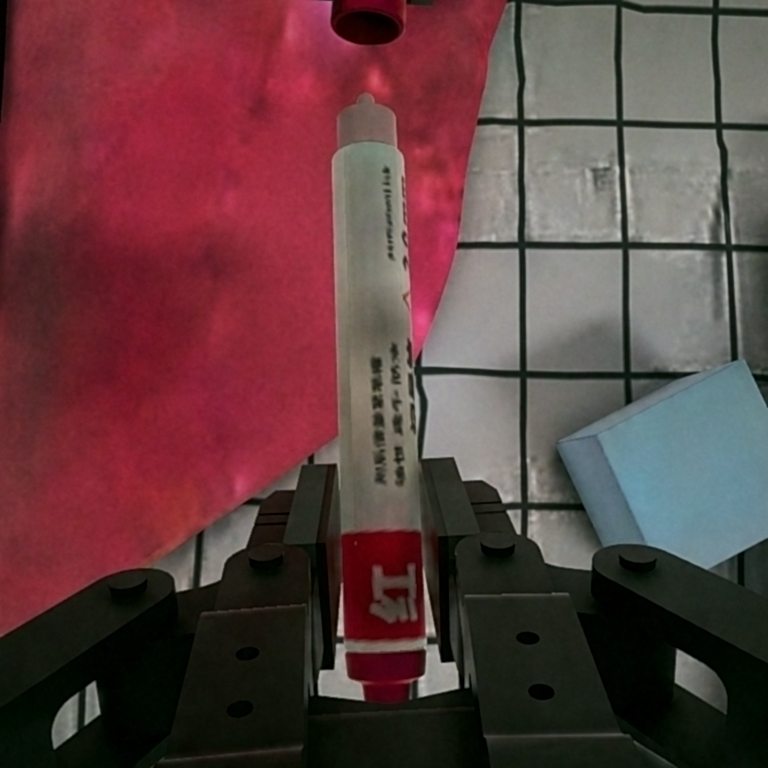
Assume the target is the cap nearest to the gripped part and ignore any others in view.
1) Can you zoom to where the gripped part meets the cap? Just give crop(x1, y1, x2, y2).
crop(90, 0, 550, 460)
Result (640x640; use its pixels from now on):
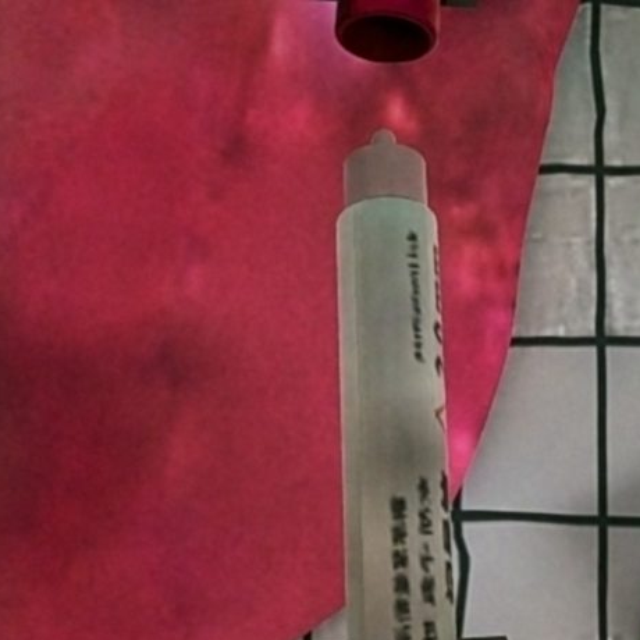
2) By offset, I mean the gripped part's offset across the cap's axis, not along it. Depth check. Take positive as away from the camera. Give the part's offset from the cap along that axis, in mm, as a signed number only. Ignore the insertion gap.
-2.3
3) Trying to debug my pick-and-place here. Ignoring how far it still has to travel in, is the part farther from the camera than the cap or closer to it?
Closer
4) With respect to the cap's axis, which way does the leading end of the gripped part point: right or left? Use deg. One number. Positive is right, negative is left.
-5
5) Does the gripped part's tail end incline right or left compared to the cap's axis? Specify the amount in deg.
5° right
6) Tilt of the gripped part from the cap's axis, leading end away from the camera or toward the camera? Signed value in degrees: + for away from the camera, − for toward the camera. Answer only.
8
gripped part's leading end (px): (383,131)
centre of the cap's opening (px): (386,39)
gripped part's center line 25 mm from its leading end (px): (388,280)
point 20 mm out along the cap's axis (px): (379,162)
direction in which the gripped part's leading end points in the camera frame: [-0.04, -0.97, 0.23]
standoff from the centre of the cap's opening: 16.0 mm
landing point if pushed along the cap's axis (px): (388,31)
